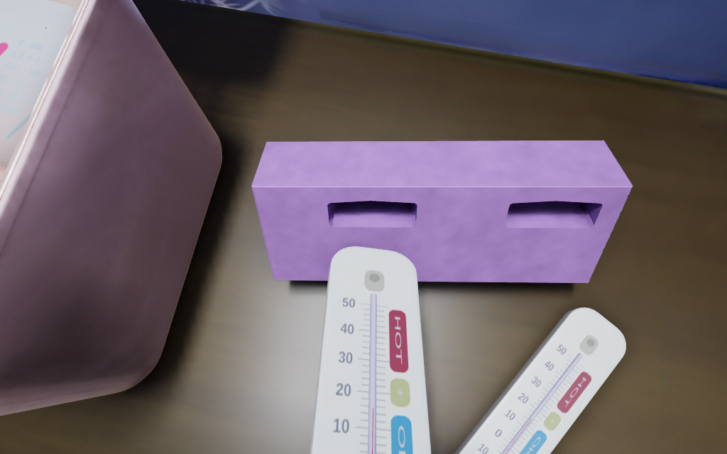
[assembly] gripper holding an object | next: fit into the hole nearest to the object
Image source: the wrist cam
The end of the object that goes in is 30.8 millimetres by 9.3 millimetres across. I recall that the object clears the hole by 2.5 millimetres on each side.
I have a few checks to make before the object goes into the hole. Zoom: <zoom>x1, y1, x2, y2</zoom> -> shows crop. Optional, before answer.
<zoom>230, 64, 620, 454</zoom>
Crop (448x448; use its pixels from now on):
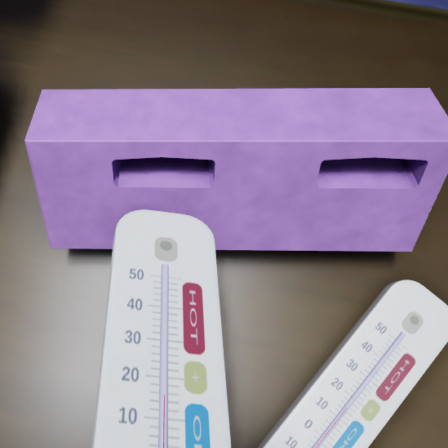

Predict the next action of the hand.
Roll the object 10.5° counterclockwise, as seen from its rear end. Then guide it straight in.

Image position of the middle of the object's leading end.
[164, 219]

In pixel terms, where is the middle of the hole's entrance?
[163, 172]

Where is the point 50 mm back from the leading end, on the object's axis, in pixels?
[162, 361]

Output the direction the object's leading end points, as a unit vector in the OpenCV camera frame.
[0.02, -0.68, 0.73]

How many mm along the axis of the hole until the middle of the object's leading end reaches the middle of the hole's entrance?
22.5 mm

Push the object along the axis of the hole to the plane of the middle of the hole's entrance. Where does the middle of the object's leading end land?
[165, 173]
